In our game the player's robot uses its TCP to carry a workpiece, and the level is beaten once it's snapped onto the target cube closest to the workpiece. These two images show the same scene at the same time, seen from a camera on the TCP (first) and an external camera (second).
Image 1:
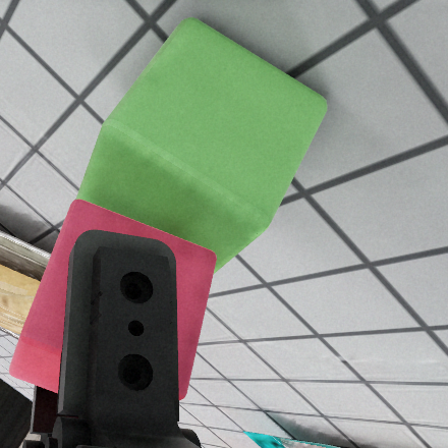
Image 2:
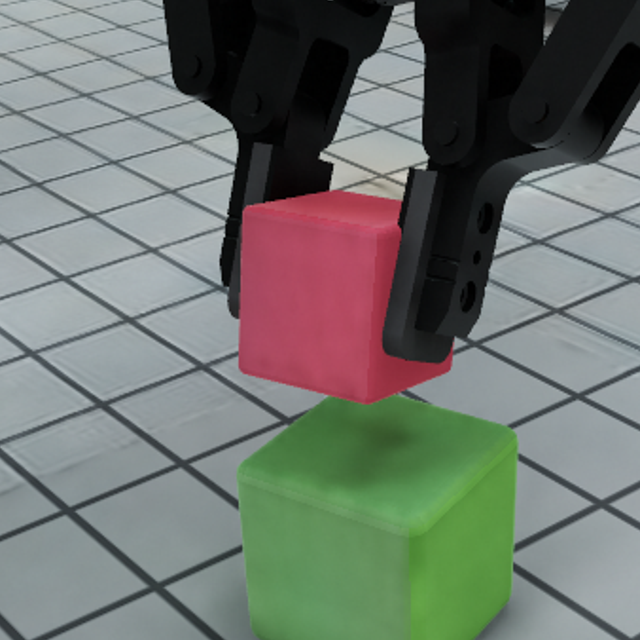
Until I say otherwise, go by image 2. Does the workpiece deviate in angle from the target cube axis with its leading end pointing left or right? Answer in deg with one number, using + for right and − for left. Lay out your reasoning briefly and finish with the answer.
Leading end at (346, 373)
30 mm back along its center line: (354, 237)
If it were straight, that would be at (341, 246)
The difference has a component of 13.3 px right
At about 4.69 px/mm, that's 13.3 / 4.69 = 2.8 mm
Its tail end leans asin(2.8 / 30) = 5° that way, so its leading end points left
=> -5
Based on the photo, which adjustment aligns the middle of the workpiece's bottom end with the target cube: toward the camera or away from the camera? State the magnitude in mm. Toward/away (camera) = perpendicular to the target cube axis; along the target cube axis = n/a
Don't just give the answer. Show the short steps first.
Image 2: leading end at (346, 373), target cube at (378, 443)
Image 1: leading end at (126, 255), target cube at (150, 225)
Let g be the gap along the axis, d the offset away from image 2's camera, and s the offset to the right in image 2
s ≈ -6.8 mm
In image 2 it looks 15.8 mm out along the axis: 0.86 g + 0.51 d + 0.01 s = 15.8
In image 1 it looks -1.2 mm across the axis (right is positive): 0.85 d + 0.53 s = -1.2
Solving: g = 16.8 mm, d = 2.8 mm
=> toward, 2.8 mm
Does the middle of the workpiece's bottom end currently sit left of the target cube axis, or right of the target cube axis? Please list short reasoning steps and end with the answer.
Leading end at (346, 373), target cube at (378, 443)
Gap along the axis ≈ 16.8 mm
Pushed straight on, it lands at (348, 438)
Its miss has a component of 29.5 px left
Scale that way ≈ 4.34 px/mm
Offset = 29.5 / 4.34 = 6.8 mm
=> left
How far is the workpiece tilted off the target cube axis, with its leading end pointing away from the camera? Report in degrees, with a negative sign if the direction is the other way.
-12
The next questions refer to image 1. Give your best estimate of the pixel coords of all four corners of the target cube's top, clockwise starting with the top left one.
(101, 128), (264, 231), (187, 296), (68, 220)
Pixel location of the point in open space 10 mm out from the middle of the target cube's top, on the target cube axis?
(134, 250)
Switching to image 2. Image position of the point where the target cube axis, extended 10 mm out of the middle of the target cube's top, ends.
(377, 405)
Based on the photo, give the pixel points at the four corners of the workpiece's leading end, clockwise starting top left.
(234, 374), (326, 343), (453, 373), (368, 408)
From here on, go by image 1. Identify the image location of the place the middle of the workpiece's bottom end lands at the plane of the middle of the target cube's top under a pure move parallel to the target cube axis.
(155, 210)
